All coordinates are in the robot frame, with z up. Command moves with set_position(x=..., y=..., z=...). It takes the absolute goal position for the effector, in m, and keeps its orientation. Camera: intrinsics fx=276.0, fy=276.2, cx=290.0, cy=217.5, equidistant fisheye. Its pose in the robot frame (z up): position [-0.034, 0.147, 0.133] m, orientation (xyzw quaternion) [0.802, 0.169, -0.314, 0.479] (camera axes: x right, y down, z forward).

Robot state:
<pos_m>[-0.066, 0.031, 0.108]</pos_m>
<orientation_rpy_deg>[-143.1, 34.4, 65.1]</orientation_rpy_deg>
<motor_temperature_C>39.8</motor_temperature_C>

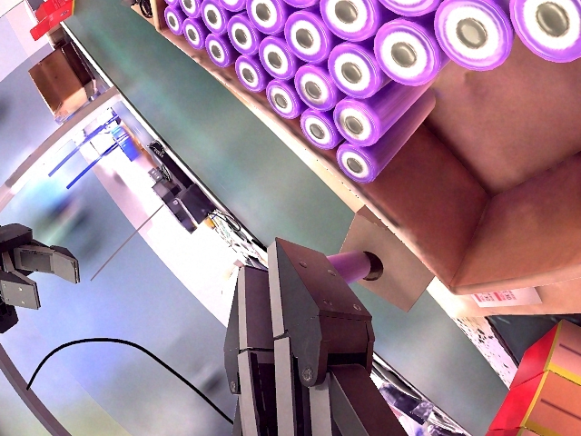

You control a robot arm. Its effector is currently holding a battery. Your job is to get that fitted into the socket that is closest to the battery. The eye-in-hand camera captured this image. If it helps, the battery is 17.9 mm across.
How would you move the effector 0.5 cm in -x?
set_position(x=-0.071, y=0.031, z=0.108)
